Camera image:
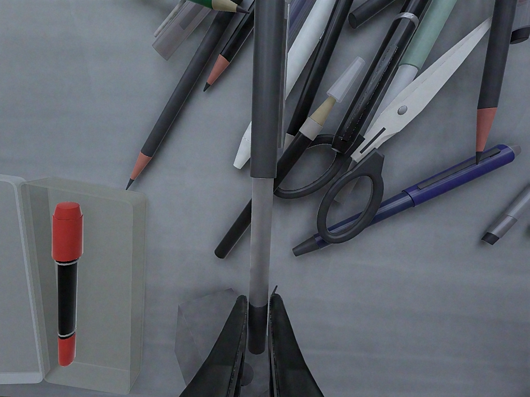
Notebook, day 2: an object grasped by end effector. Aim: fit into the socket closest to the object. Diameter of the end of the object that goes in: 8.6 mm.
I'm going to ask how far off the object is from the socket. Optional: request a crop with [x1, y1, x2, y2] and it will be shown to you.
[150, 227, 320, 397]
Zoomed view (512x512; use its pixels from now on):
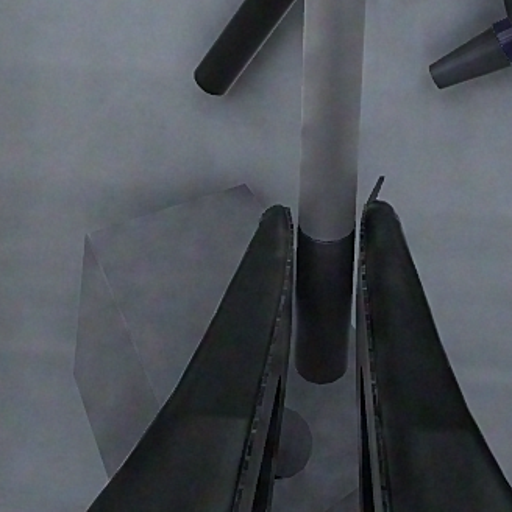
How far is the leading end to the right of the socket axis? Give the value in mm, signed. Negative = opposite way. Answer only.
3.9
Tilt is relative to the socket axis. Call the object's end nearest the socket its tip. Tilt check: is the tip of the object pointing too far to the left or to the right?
right
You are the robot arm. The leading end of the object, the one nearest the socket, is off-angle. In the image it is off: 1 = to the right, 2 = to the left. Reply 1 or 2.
1
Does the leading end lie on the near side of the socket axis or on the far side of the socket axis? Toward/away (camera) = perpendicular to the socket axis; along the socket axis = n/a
near side
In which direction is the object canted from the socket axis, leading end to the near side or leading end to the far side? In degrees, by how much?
4° to the near side
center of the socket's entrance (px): (278, 440)
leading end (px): (321, 360)
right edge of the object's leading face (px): (349, 364)
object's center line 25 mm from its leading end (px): (327, 214)
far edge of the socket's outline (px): (286, 407)
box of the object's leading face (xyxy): [293, 337, 349, 385]
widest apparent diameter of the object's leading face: 56 px
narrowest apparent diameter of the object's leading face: 48 px
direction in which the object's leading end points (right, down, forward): [-0.04, 0.98, 0.20]
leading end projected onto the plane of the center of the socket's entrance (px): (299, 458)
